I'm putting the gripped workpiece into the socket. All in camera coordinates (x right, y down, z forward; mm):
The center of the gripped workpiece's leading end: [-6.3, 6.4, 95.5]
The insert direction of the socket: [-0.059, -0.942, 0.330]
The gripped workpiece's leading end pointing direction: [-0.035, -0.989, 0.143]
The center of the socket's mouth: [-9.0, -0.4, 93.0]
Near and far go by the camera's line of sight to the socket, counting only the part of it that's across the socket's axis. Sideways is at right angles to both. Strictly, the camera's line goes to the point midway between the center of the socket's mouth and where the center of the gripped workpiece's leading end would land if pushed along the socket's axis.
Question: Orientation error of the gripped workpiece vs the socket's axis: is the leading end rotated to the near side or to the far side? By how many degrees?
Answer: Near side, 11°
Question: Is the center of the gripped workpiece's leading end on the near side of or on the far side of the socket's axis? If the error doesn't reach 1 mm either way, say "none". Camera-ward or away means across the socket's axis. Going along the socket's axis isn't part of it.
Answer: Far side
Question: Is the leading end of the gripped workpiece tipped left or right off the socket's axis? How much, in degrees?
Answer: Right, 1°
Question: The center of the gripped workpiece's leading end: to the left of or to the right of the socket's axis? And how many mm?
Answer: Right, 2.7 mm
